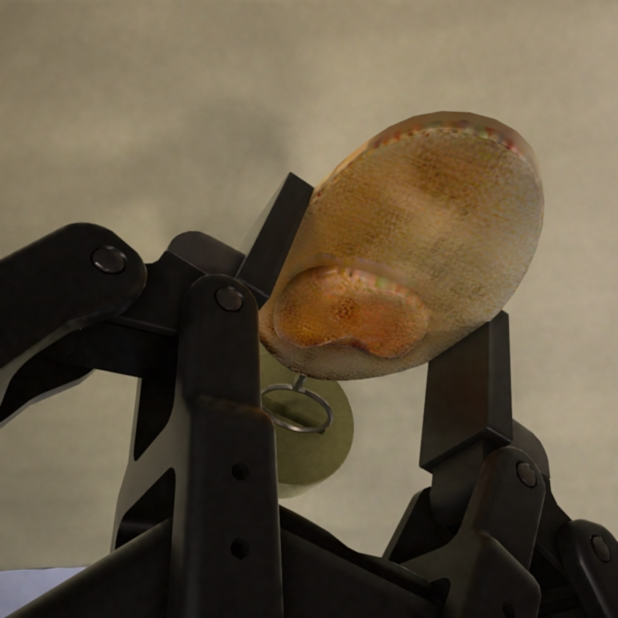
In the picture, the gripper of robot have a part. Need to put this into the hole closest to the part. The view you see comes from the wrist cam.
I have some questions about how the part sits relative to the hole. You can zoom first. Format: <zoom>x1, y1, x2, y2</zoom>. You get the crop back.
<zoom>160, 260, 450, 550</zoom>
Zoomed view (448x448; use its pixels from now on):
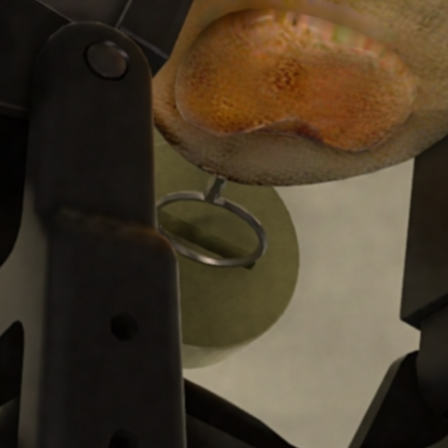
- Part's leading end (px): x=184, y=254
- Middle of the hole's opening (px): x=201, y=238
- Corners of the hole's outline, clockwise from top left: x=149, y=204, x=257, y=256, x=253, y=271, x=142, y=219
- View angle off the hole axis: 30°
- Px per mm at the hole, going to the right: 4.1
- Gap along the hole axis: 1.6 mm
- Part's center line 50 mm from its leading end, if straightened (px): x=277, y=155
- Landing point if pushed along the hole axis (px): x=182, y=257
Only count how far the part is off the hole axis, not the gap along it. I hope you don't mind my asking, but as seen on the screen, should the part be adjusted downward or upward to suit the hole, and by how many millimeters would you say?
Upward, 5.2 mm
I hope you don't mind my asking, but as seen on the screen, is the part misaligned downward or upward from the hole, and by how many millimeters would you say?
Downward, 5.2 mm
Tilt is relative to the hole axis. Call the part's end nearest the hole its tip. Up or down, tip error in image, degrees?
Down 3°
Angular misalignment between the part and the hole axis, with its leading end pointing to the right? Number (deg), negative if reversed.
-3
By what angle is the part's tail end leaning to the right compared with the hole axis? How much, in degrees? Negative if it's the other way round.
3
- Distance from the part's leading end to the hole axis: 6.8 mm
